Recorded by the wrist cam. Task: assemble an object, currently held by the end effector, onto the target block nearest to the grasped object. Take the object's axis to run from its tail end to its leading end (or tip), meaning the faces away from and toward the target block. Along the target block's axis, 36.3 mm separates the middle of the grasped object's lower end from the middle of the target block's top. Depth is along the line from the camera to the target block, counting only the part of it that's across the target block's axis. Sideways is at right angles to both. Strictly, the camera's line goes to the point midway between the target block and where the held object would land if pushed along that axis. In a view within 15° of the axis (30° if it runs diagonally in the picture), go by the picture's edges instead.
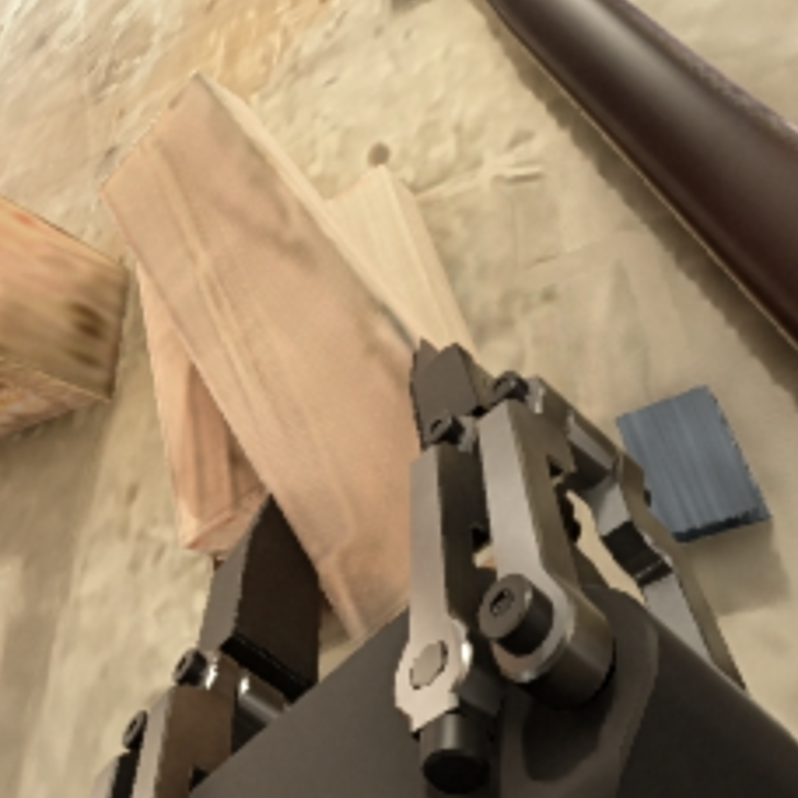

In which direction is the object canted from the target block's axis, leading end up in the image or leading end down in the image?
Up
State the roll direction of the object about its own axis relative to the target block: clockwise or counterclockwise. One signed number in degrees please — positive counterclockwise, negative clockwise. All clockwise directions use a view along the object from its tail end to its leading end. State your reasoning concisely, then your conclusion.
Across its leading end, its midline runs from (251, 382) to (372, 259)
Matched to the target block, that would run from (243, 365) to (383, 276)
So it's rolled about 14° counterclockwise
=> 14
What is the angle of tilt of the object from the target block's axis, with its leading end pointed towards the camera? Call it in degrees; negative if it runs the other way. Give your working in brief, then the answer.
If it were straight, the object would be seen about 46° from end-on
It's seen about 35° from end-on
Its tail end leans 46 - 35 = 11° towards the camera, so its leading end points away from the camera
=> -11
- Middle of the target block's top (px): (382, 361)
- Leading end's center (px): (310, 322)
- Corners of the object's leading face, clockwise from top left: (243, 99), (564, 496), (403, 631), (146, 210)
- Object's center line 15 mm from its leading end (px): (280, 313)
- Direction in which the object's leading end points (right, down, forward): [0.52, 0.24, 0.82]
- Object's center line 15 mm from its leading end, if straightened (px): (277, 300)
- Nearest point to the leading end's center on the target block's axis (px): (314, 314)
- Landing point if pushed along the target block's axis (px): (378, 368)
